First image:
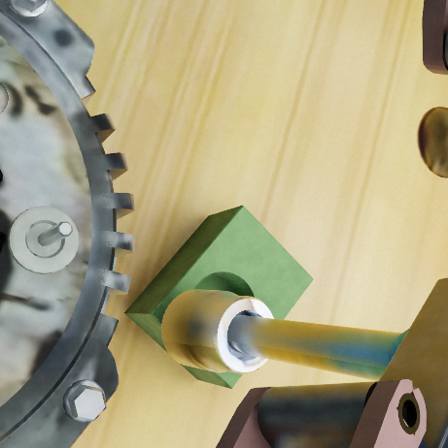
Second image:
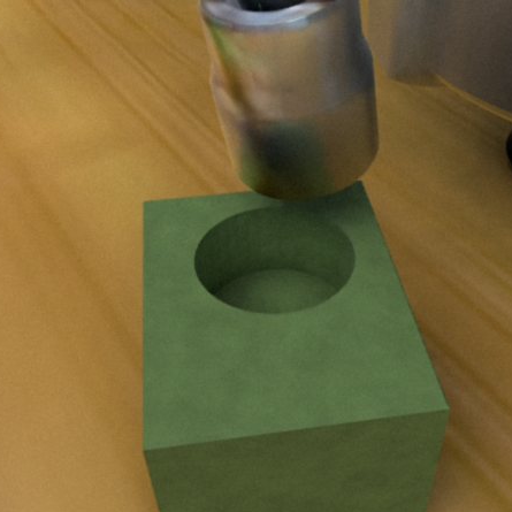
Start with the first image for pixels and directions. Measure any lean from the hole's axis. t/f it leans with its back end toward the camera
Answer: false

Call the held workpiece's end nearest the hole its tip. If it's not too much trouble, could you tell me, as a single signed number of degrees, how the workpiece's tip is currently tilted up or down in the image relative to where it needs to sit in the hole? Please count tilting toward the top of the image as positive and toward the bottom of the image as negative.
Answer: +2°

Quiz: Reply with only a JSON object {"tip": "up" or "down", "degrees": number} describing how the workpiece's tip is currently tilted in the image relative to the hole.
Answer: {"tip": "up", "degrees": 2}

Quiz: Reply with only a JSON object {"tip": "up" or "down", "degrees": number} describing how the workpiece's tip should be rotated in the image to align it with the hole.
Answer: {"tip": "down", "degrees": 2}

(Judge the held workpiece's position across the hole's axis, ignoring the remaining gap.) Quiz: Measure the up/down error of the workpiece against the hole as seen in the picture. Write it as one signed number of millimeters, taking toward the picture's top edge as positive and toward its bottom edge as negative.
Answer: -8.3 mm

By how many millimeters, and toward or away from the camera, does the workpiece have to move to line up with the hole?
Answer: 18.1 mm away from the camera.
